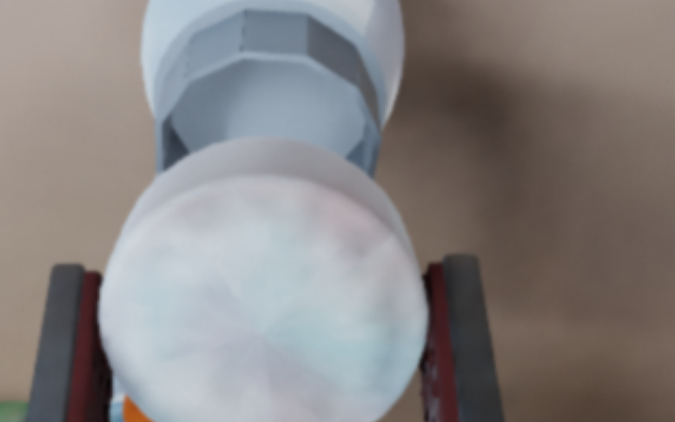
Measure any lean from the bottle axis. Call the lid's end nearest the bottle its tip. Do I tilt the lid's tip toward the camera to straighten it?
Yes.

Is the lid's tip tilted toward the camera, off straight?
No.

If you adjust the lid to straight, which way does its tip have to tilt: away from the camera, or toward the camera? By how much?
Toward the camera, 17 degrees

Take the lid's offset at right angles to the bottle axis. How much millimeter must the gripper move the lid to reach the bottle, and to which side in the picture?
1 mm to the left

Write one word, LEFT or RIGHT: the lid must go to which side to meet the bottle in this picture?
LEFT

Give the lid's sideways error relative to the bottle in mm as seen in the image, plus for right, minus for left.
+1 mm

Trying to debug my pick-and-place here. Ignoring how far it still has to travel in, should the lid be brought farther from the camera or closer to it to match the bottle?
Closer
